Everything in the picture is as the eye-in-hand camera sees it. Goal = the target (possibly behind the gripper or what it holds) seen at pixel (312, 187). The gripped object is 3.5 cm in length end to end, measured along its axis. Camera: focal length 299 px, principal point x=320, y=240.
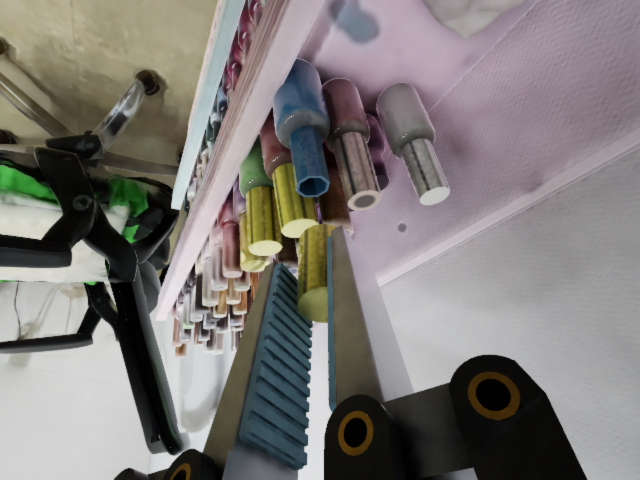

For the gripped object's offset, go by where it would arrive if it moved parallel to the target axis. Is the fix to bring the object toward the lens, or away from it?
Toward the lens, 6.8 mm.
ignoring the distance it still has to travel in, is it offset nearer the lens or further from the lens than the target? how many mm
further from the lens, 6.8 mm
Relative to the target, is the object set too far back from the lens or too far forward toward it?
Too far back from the lens, 6.8 mm.
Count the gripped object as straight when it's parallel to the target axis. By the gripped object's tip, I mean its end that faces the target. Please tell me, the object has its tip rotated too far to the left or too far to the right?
Too far to the right.
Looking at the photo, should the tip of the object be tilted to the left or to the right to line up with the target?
To the left.
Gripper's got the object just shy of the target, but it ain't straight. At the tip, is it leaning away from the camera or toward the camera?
Away
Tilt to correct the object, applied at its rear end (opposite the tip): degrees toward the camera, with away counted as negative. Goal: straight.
-22°
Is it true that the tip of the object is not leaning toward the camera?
Yes
